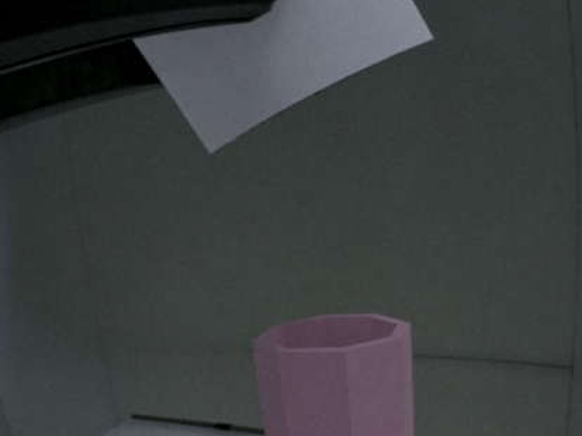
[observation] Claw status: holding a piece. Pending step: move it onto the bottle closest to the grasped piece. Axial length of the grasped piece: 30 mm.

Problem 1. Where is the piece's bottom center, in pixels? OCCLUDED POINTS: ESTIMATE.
(319,91)
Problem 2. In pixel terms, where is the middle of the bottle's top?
(331,330)
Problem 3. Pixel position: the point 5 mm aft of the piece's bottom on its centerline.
(293,48)
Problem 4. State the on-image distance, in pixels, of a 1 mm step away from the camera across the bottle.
2.0
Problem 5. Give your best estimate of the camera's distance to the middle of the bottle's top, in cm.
6.9 cm
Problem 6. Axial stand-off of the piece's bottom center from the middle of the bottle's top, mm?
26.3 mm
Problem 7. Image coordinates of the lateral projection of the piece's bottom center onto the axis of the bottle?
(310,104)
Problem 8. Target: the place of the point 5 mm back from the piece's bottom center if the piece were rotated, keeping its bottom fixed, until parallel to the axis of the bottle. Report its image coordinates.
(315,43)
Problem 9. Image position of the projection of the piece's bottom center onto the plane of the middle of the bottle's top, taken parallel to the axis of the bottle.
(341,348)
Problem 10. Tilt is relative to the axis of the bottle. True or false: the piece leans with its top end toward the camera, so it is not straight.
True
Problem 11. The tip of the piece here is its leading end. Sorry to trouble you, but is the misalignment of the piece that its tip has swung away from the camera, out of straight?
Yes
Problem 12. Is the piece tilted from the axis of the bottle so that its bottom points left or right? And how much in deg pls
Right, 24°
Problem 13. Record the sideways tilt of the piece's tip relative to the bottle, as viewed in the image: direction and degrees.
Right, 24°
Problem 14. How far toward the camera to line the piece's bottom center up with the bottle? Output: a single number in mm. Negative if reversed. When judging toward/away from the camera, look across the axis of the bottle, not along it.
-8.5
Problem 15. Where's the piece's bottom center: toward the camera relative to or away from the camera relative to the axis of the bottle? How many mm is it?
Toward, 8.5 mm
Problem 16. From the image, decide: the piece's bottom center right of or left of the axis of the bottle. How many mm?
Right, 0.9 mm
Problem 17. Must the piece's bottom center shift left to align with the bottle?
Yes
